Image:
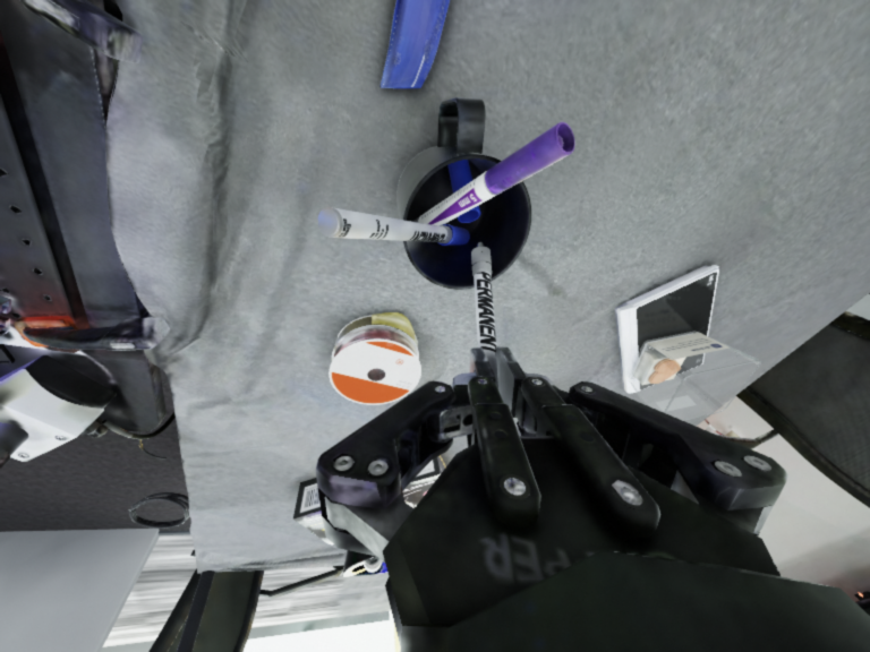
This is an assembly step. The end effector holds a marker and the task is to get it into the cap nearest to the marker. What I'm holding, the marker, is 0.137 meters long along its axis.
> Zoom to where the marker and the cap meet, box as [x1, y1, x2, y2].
[410, 180, 530, 300]
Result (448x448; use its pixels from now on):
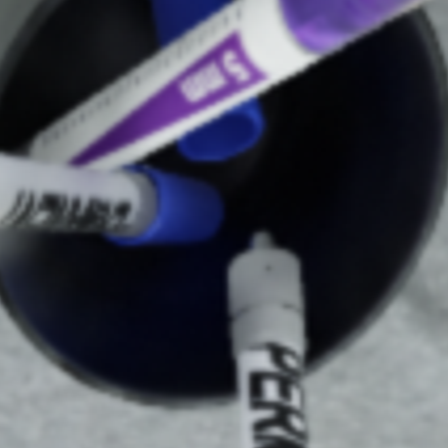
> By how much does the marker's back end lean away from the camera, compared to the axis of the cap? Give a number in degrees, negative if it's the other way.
-10
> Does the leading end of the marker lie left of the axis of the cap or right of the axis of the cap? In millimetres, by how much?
Right, 3 mm
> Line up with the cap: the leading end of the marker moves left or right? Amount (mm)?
Left, 3 mm
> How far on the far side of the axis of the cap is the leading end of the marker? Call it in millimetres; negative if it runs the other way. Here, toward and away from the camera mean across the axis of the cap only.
-3
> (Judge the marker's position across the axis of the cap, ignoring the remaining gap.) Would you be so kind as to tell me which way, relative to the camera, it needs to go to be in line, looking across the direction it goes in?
Away from the camera
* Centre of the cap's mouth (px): (220, 136)
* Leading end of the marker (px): (261, 233)
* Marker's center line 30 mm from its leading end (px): (270, 375)
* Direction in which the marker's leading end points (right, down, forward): [0.00, -0.93, 0.36]
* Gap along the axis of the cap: 23 mm
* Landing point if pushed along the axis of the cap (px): (237, 123)
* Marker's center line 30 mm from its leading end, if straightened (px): (293, 384)
